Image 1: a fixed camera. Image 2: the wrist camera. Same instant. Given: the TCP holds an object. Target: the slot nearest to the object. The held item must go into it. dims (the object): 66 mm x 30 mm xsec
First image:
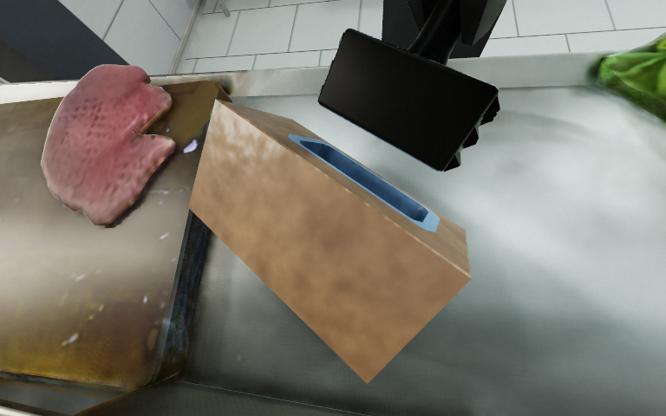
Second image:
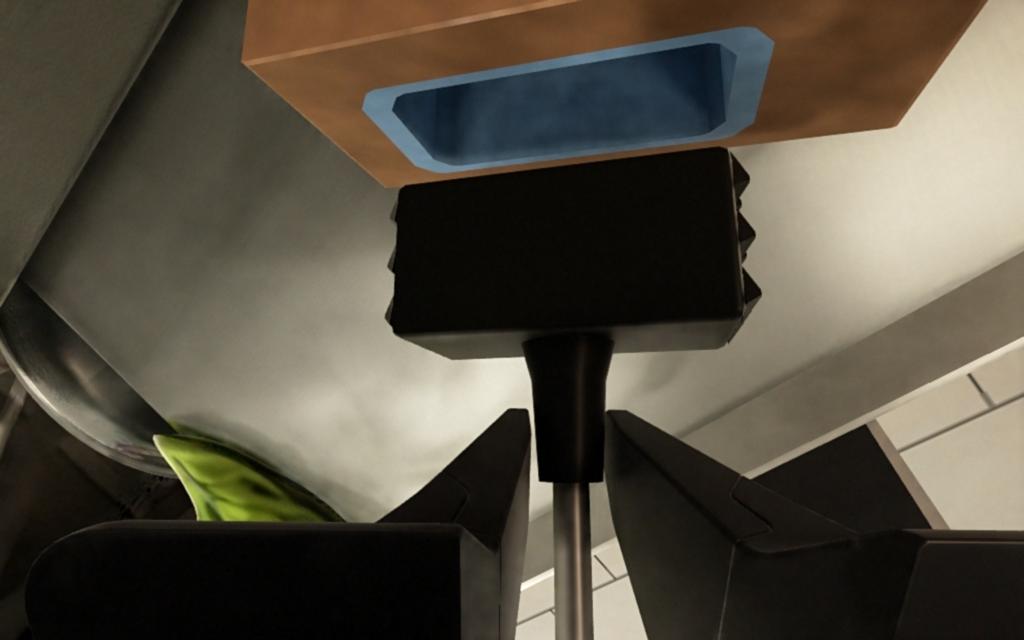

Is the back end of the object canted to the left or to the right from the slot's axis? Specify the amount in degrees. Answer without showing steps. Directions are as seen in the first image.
left, 1°

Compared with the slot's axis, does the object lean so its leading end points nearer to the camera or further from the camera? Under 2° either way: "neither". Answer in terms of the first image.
neither

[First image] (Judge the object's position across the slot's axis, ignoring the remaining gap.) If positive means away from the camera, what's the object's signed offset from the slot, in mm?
-1.3 mm

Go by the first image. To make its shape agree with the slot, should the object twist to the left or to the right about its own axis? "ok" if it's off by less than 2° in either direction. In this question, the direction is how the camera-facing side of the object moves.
ok

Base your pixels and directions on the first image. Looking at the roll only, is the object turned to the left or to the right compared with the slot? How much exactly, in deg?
left, 1°
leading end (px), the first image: (382, 137)
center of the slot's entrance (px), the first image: (364, 176)
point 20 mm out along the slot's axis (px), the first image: (386, 137)
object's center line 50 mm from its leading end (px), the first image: (454, 7)
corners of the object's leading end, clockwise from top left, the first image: (313, 102), (344, 114), (448, 172), (442, 175)
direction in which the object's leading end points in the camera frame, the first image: [-0.43, 0.81, 0.40]
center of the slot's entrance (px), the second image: (560, 115)
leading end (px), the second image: (564, 197)
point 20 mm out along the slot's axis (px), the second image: (561, 204)
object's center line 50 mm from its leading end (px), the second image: (570, 452)
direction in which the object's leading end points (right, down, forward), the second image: [0.00, -0.97, 0.22]
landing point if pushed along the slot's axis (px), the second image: (563, 111)
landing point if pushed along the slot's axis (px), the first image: (361, 175)
